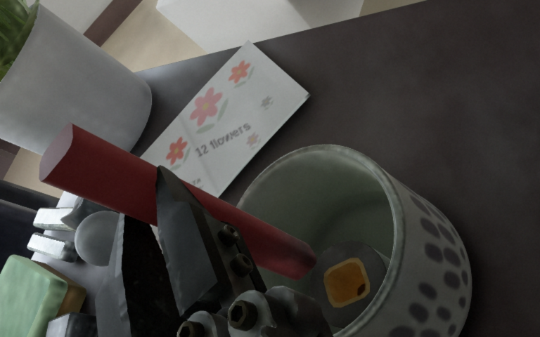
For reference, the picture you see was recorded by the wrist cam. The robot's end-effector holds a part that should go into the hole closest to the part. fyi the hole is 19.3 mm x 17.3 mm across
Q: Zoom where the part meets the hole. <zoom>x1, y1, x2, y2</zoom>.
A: <zoom>220, 157, 400, 337</zoom>
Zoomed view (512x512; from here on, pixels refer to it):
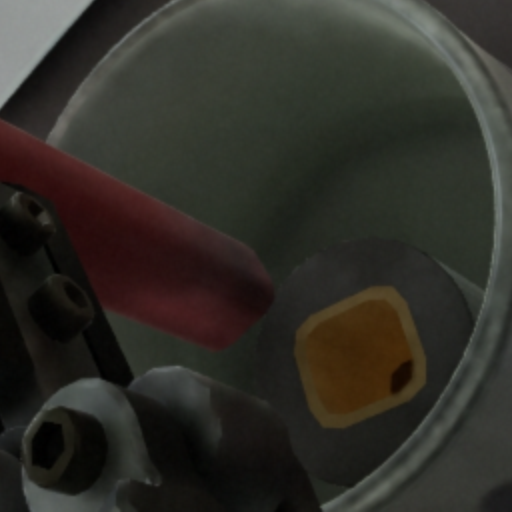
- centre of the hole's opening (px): (357, 356)
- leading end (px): (228, 297)
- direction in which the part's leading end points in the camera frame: [0.62, 0.41, 0.67]
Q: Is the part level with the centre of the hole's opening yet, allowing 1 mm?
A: no
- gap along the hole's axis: 24.6 mm
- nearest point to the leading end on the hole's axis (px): (286, 322)
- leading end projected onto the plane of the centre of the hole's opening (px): (301, 331)
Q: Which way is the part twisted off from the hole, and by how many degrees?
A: Counterclockwise, 16.1°
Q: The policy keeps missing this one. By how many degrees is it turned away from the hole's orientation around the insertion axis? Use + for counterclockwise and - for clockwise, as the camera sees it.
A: 16.1°
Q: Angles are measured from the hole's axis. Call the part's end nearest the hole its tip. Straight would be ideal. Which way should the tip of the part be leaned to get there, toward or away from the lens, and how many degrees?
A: Away from the lens, 1.7°
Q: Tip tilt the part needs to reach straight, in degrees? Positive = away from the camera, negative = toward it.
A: +1.7°
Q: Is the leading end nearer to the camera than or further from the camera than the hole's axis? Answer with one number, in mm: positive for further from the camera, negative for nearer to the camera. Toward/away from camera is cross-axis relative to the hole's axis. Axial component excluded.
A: 12.6
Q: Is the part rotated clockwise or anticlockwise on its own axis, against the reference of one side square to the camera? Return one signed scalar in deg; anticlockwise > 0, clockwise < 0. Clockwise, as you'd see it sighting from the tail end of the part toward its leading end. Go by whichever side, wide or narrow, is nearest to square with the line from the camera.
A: -30.4
